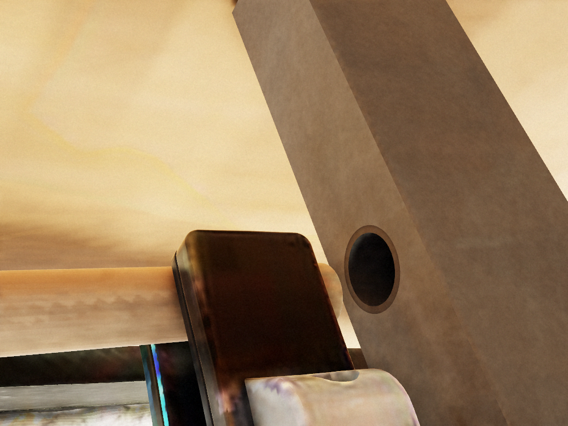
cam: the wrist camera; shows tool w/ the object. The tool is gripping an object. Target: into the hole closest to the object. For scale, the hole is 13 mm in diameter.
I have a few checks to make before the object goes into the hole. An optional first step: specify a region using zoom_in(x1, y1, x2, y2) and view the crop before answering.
zoom_in(80, 76, 430, 426)
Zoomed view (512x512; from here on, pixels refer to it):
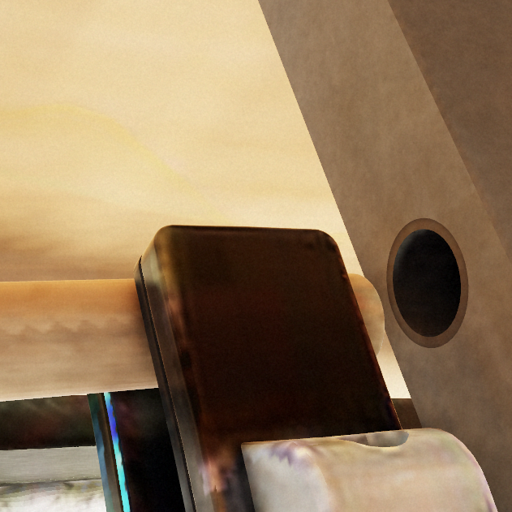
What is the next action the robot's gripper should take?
Move the object 0.4 cm toward the top of the picture and 0.5 cm to the near side. Then slide it straight in.
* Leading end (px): (358, 321)
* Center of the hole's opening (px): (425, 282)
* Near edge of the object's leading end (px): (387, 319)
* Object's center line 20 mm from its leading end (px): (210, 328)
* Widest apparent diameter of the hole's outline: 108 px
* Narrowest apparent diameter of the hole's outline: 67 px
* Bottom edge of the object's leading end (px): (361, 369)
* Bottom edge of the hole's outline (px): (430, 337)
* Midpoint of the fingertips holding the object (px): (202, 289)
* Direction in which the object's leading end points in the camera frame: [0.85, 0.02, 0.53]
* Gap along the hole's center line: 0.7 cm
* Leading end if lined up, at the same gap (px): (380, 286)
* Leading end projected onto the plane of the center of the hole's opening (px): (403, 317)
